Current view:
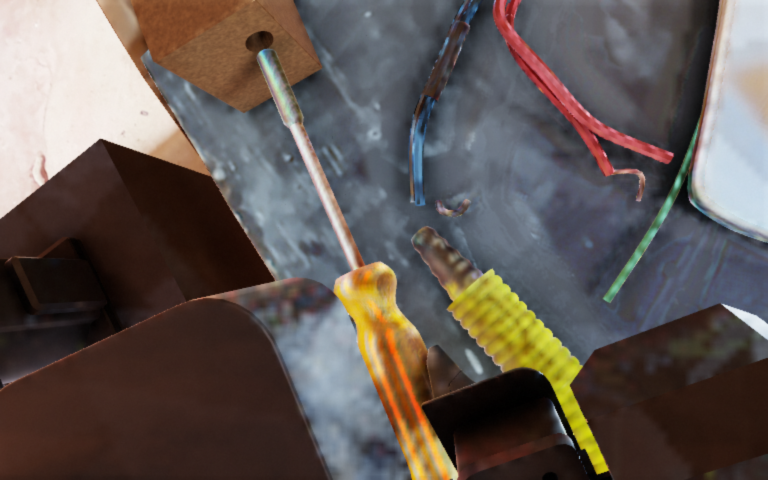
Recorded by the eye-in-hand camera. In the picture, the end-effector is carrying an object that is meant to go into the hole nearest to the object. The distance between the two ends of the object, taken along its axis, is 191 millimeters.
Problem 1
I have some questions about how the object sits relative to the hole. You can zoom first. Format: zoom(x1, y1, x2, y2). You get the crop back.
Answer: zoom(220, 10, 340, 130)
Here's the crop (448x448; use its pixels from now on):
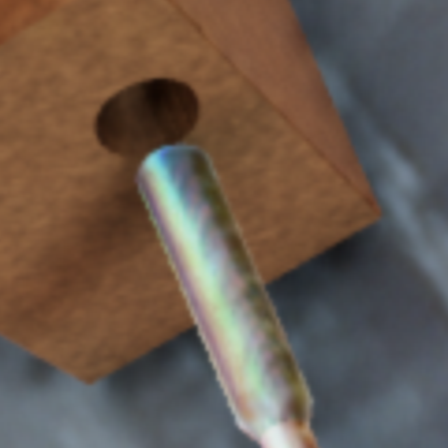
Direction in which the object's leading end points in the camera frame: [-0.39, -0.91, 0.15]
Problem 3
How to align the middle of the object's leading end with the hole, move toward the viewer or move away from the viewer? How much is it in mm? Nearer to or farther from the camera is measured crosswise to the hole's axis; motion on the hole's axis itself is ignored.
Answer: Toward, 7 mm
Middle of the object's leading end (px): (171, 166)
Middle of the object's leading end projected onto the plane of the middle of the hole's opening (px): (165, 151)
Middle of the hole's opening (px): (147, 118)
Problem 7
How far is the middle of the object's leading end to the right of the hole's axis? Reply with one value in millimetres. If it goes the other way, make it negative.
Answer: 0
